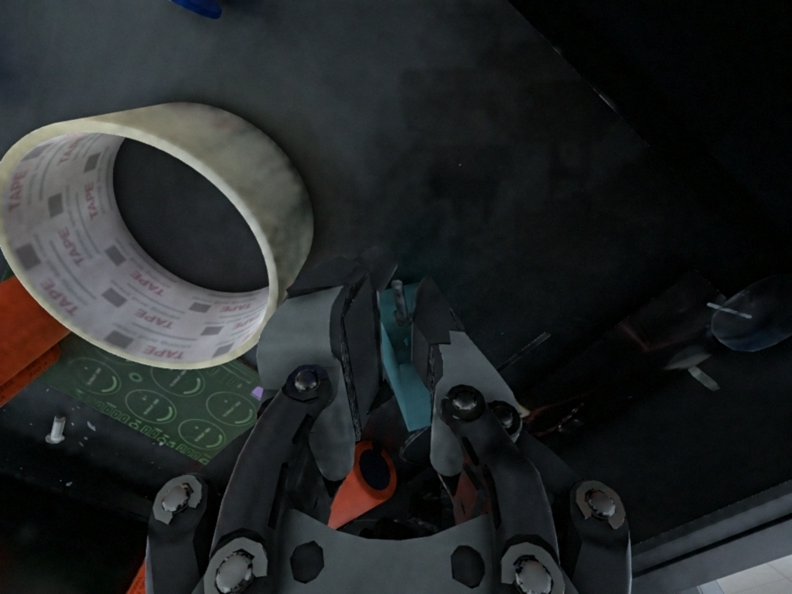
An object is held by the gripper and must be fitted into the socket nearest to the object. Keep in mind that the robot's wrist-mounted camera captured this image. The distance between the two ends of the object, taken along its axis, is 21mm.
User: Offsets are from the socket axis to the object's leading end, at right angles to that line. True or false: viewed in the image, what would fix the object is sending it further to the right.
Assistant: True
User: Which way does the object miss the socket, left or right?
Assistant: left
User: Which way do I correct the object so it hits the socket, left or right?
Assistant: right
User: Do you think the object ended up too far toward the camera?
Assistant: No
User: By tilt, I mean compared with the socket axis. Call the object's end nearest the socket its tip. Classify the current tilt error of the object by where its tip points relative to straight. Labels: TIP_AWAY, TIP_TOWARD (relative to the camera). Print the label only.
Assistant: TIP_AWAY
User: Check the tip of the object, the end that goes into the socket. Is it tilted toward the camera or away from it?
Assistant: Away from it
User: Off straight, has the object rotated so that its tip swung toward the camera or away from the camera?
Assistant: Away from the camera
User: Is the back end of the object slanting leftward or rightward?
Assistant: It slants leftward.
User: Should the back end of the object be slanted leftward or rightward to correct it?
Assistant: It should be slanted rightward.
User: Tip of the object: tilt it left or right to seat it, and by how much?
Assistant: Left by 2°
